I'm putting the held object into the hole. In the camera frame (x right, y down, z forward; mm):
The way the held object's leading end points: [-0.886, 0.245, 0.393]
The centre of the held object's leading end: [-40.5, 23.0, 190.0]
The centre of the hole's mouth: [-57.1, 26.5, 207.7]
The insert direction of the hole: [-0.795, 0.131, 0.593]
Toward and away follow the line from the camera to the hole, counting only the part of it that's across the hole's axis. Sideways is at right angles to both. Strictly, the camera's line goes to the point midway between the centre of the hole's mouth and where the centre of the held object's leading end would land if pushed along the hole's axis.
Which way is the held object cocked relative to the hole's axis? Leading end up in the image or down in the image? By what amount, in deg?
7° down
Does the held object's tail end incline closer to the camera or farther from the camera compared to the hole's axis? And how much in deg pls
12° farther
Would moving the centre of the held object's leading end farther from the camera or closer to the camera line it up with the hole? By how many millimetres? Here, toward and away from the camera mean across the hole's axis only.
4.2 mm farther
